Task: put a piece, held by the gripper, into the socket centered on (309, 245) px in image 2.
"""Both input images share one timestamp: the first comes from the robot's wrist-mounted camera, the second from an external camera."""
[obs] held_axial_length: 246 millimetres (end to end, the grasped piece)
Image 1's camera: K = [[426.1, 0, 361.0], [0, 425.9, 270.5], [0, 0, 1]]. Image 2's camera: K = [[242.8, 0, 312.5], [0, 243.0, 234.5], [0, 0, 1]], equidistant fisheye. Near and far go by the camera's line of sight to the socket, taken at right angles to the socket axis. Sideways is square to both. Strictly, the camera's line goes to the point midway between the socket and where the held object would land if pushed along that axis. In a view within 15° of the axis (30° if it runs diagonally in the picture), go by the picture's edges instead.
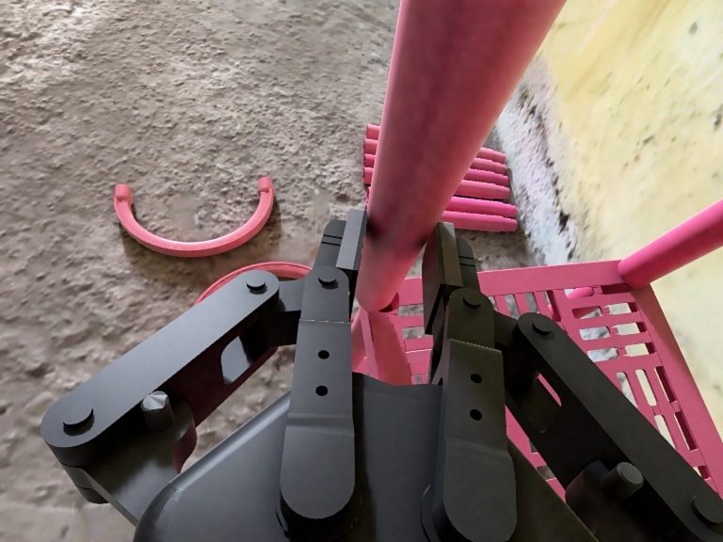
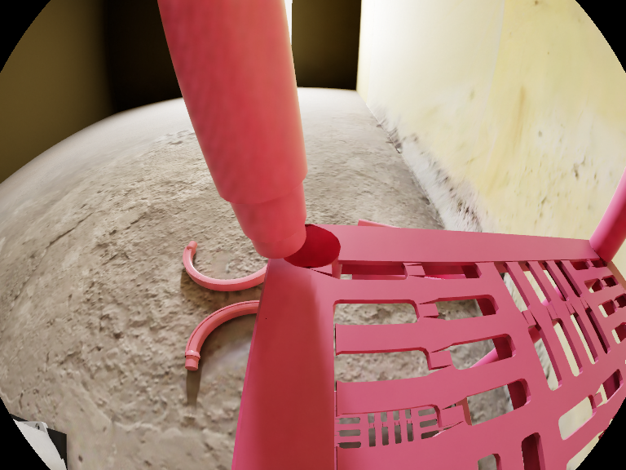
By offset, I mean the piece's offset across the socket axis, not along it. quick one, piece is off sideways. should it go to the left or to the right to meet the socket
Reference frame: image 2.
to the right
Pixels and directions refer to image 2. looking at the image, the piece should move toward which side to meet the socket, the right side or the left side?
the right side
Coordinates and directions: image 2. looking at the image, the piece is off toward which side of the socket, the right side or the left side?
the left side
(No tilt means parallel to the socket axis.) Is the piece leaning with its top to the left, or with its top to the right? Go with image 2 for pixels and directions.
Top to the left
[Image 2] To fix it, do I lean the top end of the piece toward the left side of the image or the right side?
Right side
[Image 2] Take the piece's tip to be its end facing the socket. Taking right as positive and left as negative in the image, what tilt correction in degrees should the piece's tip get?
-8°
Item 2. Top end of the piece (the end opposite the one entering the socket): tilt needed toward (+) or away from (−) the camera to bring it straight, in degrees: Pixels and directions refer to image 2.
-7°
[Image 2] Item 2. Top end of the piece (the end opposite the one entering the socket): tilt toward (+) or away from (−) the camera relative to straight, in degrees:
7°
